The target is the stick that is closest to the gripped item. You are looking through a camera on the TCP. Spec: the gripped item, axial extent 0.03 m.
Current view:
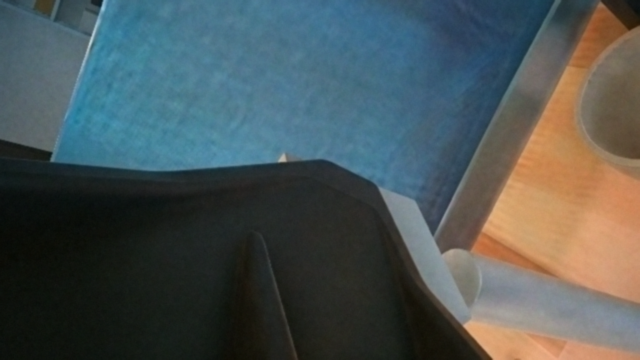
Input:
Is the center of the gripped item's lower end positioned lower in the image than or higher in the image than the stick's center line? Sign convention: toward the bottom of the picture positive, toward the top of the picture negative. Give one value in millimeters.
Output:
+5.8
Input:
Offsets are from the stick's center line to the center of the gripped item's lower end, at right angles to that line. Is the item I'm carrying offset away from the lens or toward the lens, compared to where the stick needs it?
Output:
It's offset toward the lens.
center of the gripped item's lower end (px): [393, 297]
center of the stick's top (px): [452, 281]
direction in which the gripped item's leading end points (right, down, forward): [0.83, 0.29, 0.47]
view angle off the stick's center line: 42 deg
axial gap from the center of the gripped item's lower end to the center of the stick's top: 18.1 mm
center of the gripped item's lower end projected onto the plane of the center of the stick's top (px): [457, 311]
